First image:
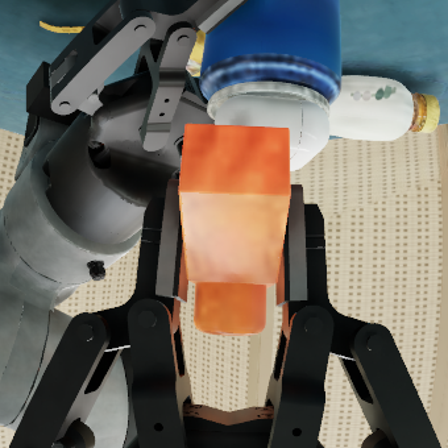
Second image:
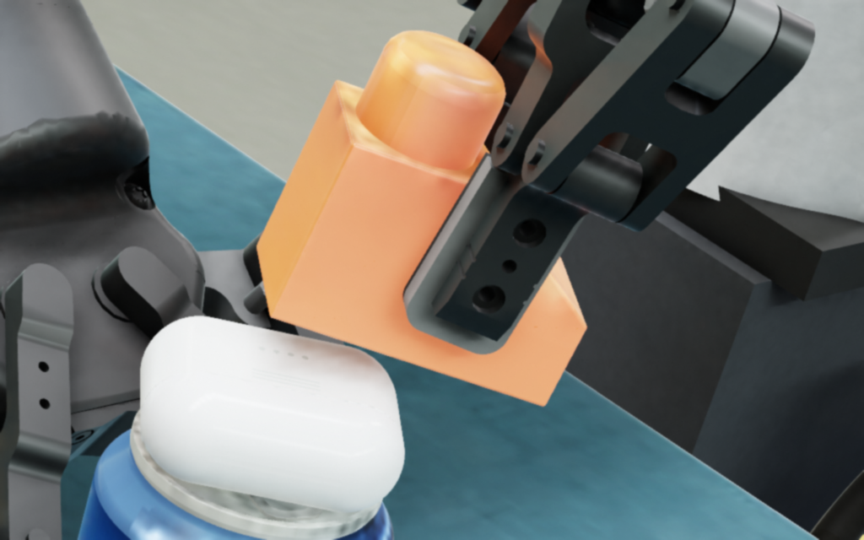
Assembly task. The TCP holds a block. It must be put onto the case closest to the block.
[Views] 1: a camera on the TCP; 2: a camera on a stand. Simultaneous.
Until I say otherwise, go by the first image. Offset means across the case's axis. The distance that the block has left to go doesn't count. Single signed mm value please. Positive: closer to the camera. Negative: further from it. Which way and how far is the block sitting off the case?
24.0

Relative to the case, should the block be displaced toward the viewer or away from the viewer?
Away from the viewer

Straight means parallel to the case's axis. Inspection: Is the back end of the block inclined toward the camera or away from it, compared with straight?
The back end is inclined 8° toward the camera.

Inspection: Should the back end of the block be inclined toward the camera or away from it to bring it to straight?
The back end should be inclined 8° away from the camera.

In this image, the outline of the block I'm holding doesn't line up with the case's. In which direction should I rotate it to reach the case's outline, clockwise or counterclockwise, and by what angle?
Clockwise, 4°.

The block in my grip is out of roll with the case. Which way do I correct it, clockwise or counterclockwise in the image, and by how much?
Clockwise, by 4°.

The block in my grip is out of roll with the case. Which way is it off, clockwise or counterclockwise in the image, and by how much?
Counterclockwise, by 4°.

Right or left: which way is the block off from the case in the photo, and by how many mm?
Left, 11.5 mm

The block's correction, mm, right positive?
11.5 mm

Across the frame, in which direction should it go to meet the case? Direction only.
right
